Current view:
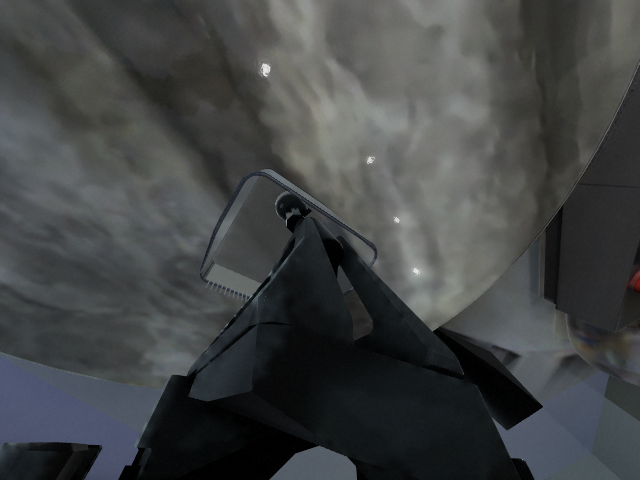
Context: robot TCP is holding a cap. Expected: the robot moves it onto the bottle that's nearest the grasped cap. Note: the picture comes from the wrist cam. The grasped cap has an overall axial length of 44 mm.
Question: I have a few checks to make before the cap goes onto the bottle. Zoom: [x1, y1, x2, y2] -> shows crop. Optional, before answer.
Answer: [260, 190, 360, 290]
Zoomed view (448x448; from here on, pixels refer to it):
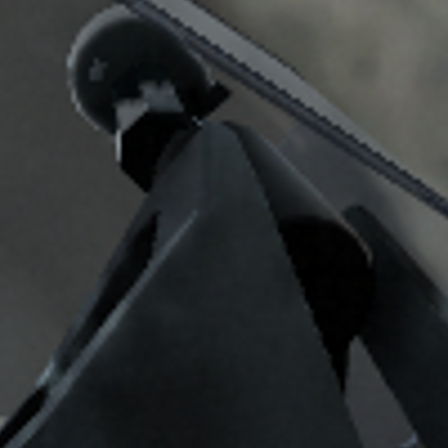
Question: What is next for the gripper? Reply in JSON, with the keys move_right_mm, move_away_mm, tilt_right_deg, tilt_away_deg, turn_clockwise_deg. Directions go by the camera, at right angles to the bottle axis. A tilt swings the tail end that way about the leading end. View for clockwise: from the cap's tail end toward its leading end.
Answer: {"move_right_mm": -6.0, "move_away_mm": -2.4, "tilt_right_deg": -3, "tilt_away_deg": 1, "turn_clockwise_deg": 0}
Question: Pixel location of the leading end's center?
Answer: (218, 185)
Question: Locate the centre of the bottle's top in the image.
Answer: (164, 152)
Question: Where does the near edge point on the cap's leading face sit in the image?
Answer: (193, 125)
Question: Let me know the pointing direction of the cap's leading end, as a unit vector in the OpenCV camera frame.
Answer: [-0.26, -0.32, 0.91]
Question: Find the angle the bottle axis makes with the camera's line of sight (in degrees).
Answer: 16.8
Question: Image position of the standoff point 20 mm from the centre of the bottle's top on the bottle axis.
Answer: (176, 188)
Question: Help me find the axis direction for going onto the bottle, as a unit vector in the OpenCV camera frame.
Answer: [-0.20, -0.35, 0.91]
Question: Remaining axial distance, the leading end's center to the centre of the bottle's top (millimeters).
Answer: Hard to tell from this far: roughly 6 to 22 mm. A closer look would settle it.
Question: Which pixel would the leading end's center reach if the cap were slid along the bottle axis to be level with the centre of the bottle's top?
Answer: (201, 151)
